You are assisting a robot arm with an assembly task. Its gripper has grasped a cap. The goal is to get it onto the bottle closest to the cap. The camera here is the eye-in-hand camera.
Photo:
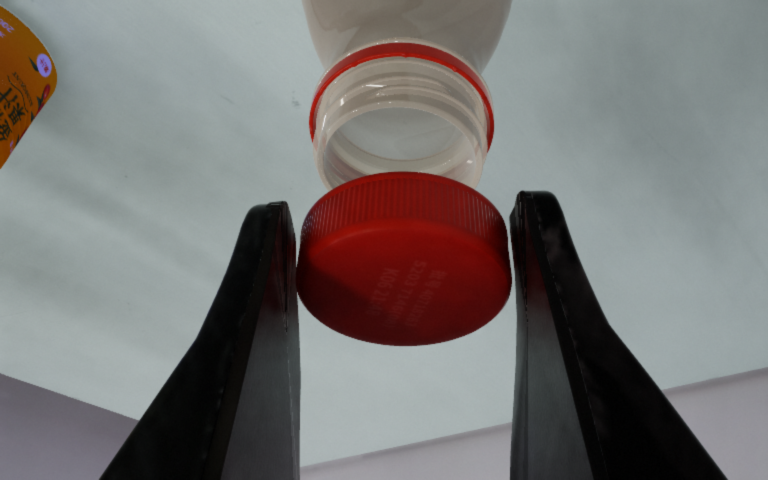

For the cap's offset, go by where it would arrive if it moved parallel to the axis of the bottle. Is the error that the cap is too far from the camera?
Yes

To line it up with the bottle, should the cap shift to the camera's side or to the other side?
the camera's side

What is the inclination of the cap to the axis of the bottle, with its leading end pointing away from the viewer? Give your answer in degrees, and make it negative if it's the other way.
1.2

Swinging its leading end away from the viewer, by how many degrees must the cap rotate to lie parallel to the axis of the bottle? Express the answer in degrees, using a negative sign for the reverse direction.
-1.2
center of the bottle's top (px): [399, 169]
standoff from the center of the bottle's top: 15.5 mm
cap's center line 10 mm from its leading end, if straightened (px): [401, 288]
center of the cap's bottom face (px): [403, 245]

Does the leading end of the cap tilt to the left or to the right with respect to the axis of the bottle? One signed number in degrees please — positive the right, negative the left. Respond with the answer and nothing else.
-1.2

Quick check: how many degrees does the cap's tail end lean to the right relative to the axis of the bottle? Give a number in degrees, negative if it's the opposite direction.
1.2
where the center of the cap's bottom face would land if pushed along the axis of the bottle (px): [405, 188]
